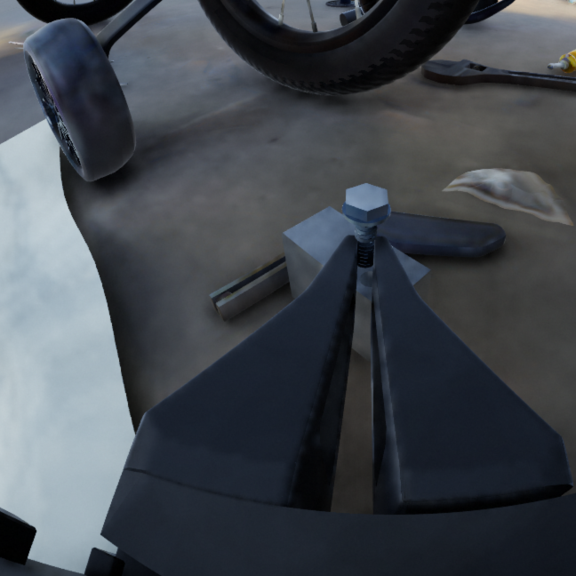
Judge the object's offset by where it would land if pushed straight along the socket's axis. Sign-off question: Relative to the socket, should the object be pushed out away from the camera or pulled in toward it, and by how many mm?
Out away from the camera, 8.1 mm

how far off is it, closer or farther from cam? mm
closer, 8.1 mm

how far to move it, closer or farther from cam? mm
farther, 8.1 mm

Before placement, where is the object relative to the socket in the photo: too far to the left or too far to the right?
It's too far to the left.
